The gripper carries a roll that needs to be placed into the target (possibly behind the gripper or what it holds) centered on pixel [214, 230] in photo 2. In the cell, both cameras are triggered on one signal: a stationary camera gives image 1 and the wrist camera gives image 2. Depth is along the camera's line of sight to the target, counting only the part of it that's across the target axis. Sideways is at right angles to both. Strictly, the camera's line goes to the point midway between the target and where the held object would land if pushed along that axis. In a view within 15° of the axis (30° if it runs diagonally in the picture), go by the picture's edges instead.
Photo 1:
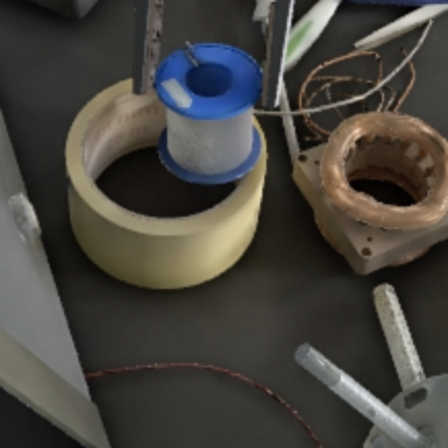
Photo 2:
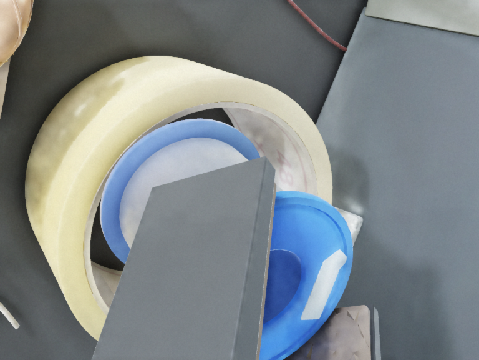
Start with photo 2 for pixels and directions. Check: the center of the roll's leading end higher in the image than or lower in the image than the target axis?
Higher

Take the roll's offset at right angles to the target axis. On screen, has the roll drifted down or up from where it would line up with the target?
Up

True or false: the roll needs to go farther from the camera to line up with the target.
True

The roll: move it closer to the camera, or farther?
Farther

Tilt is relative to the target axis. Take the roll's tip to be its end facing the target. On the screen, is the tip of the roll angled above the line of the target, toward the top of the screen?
Yes

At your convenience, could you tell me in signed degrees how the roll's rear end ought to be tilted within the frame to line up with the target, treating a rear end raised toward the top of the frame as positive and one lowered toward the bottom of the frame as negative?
+6°

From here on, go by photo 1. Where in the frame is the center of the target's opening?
(167, 149)

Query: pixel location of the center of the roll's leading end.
(209, 146)

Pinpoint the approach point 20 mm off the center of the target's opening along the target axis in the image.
(168, 124)

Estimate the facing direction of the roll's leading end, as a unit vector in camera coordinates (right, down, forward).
[-0.03, 0.73, 0.68]

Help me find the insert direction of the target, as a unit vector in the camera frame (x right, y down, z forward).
[-0.10, 0.65, 0.76]

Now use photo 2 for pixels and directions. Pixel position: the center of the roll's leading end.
(186, 199)

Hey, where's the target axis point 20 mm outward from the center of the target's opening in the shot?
(245, 258)

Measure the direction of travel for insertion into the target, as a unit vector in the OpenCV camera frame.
[-0.50, -0.32, 0.81]

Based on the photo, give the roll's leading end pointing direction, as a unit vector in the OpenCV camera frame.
[-0.46, -0.44, 0.77]

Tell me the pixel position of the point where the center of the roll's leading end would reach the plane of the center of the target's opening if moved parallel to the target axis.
(175, 191)

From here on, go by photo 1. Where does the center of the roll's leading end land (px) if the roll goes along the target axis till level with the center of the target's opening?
(209, 155)

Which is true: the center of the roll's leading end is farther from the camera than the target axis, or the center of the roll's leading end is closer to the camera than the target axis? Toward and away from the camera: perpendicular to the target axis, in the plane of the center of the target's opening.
Closer

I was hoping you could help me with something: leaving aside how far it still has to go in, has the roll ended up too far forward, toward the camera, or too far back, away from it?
forward
